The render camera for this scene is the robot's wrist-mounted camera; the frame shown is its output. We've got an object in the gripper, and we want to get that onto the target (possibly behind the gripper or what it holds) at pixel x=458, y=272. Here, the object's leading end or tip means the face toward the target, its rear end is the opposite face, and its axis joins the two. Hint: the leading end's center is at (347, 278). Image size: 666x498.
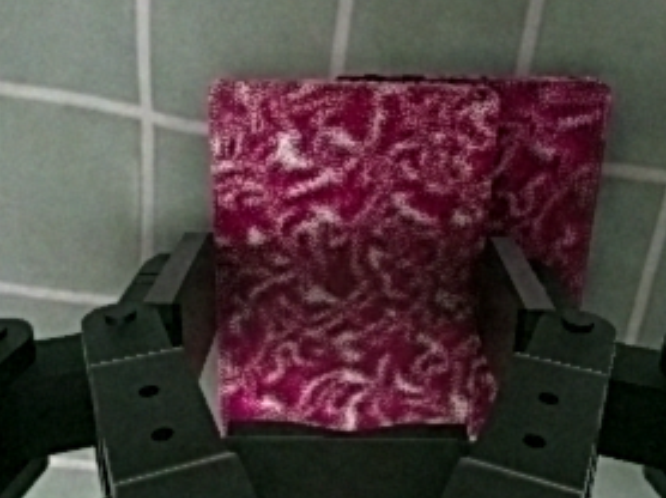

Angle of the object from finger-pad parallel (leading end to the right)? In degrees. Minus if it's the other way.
0

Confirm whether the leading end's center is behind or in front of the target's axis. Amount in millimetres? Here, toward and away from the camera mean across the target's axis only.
In front, 4.5 mm

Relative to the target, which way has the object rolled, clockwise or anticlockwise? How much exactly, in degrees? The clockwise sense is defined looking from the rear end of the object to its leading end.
0°
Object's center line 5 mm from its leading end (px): (347, 288)
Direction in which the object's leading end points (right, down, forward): [0.00, -0.29, 0.96]
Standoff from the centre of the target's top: 3.6 mm
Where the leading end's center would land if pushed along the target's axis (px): (347, 272)
